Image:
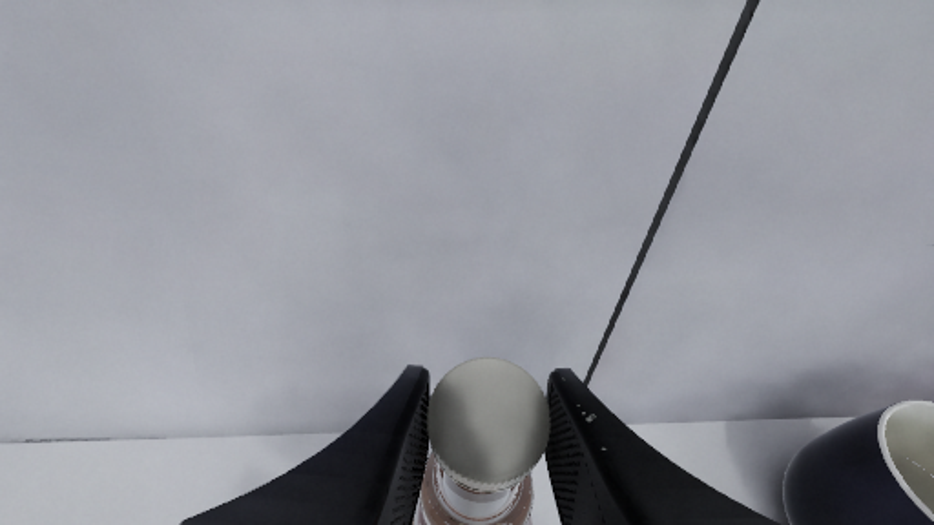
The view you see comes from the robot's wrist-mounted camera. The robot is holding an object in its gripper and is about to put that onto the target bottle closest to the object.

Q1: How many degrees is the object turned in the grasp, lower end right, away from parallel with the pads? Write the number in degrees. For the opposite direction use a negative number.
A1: 0

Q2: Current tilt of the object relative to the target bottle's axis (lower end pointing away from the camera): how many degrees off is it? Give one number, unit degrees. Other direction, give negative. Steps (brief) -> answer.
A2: Lower end at (486, 428)
10 mm back along its center line: (488, 420)
If it were straight, that would be at (489, 412)
The difference has a component of 7.6 px closer to the camera
At about 3.63 px/mm, that's 7.6 / 3.63 = 2.1 mm
Its top leans asin(2.1 / 10) = 12° that way, so its lower end points farther from the camera
Answer: 12

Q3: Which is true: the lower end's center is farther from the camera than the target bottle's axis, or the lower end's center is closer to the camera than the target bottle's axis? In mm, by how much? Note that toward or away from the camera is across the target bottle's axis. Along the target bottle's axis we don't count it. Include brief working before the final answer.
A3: Lower end at (486, 428), target bottle at (480, 454)
Gap along the axis ≈ 8.6 mm
Pushed straight on, it lands at (484, 441)
Its miss has a component of 13.1 px farther from the camera
Scale that way ≈ 3.45 px/mm
Offset = 13.1 / 3.45 = 3.8 mm
Answer: Farther, 3.8 mm

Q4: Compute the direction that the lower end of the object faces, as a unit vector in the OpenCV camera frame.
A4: [0.00, 0.55, 0.84]
